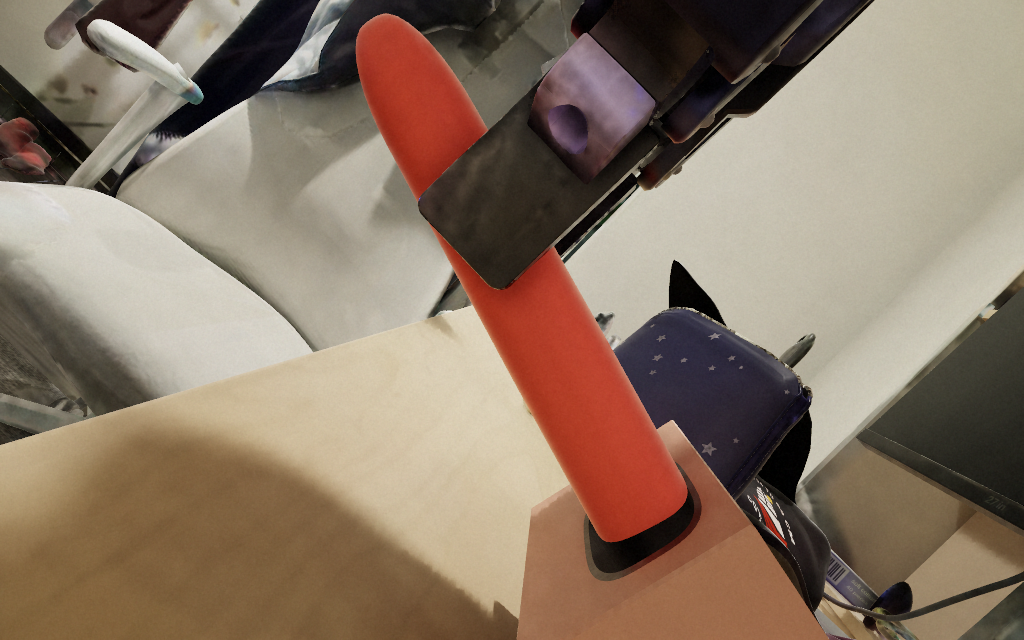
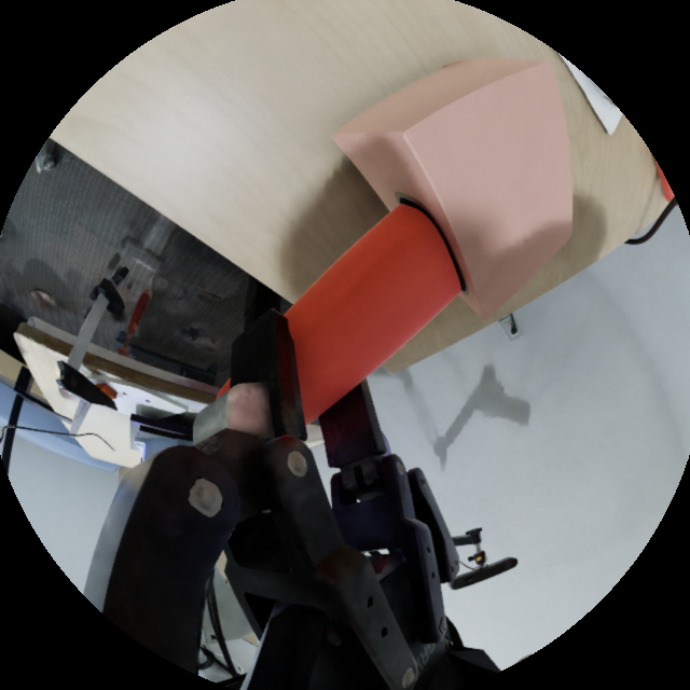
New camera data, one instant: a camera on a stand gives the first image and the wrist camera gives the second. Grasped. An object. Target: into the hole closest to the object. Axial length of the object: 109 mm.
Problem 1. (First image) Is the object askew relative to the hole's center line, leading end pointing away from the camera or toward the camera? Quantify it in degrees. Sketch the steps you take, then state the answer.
If it were straight, the object would be seen about 72° from end-on
It's seen about 73° from end-on
Its tail end leans 73 - 72 = 1° away from the camera, so its leading end points toward the camera
=> toward, 1°
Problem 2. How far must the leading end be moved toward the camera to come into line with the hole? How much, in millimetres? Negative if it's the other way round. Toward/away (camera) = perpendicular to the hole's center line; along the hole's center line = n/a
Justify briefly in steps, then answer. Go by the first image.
The first image: leading end at [637, 495], hole at [636, 511]
The second image: leading end at [433, 252], hole at [436, 248]
Let g be the gap along the axis, d the offset away from the first image's camera, and s the offset to the right in the first image
s ≈ 1.9 mm
In the first image it looks 2.5 mm out along the axis: 0.94 g + 0.33 d = 2.5
In the second image it looks 0.4 mm across the axis (down is positive): -0.77 d + 0.64 s = 0.4
Solving: g = 2.3 mm, d = 1.1 mm
=> +1.1
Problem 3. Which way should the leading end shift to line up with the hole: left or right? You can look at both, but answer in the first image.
left
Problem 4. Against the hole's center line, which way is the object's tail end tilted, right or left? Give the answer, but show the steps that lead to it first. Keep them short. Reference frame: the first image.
Leading end at [637, 495]
50 mm back along its center line: [518, 279]
If it were straight, that would be at [500, 289]
The difference has a component of 20.4 px right
At about 4.95 px/mm, that's 20.4 / 4.95 = 4.1 mm
Its tail end leans asin(4.1 / 50) = 5° that way, so its leading end points left
=> right
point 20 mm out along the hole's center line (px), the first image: [581, 429]
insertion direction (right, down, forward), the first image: [0.55, 0.83, 0.02]
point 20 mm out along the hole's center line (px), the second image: [393, 284]
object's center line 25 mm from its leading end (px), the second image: [380, 301]
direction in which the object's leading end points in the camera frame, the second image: [0.72, -0.67, -0.19]
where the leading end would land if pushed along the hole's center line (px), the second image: [438, 247]
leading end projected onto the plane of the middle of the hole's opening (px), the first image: [643, 504]
